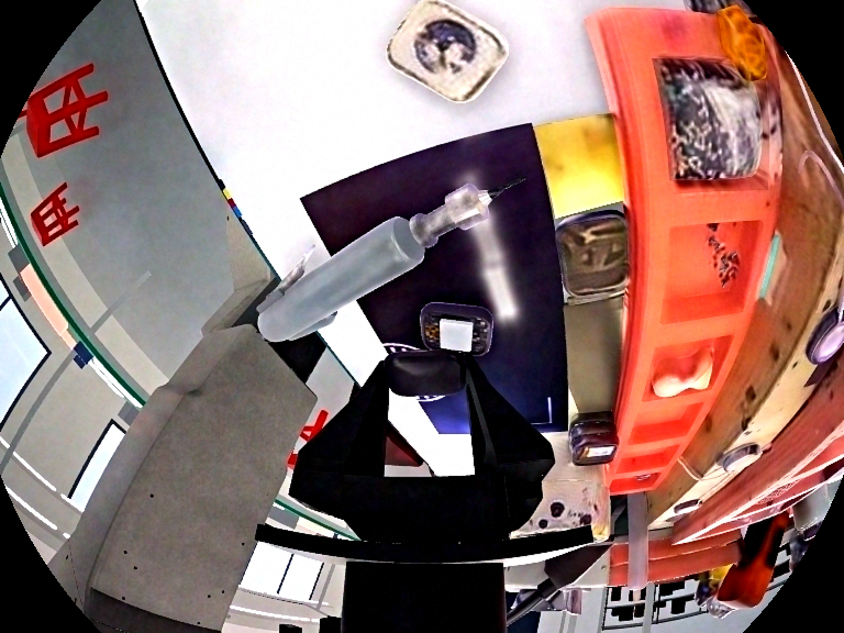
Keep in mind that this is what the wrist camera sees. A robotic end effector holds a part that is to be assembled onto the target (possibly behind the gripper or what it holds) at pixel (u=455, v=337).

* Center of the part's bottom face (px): [426, 372]
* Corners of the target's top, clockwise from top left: [439, 321], [472, 325], [470, 353], [439, 348]
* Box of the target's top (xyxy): [439, 321, 472, 353]
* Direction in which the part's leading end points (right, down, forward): [0.01, -0.65, 0.76]
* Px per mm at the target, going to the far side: 1.1
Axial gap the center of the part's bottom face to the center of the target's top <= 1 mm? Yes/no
No
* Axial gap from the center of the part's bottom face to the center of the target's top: 35.4 mm
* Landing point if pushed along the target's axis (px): [439, 327]
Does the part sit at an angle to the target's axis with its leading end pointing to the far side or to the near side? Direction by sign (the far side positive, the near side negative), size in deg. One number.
4
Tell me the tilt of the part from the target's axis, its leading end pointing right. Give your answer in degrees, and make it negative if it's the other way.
-13
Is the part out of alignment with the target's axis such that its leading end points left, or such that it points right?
Left
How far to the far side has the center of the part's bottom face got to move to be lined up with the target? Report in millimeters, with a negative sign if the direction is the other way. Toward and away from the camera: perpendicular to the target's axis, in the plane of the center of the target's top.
5.6
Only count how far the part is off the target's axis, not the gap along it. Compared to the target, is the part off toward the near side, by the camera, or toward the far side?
Toward the near side, 5.6 mm.
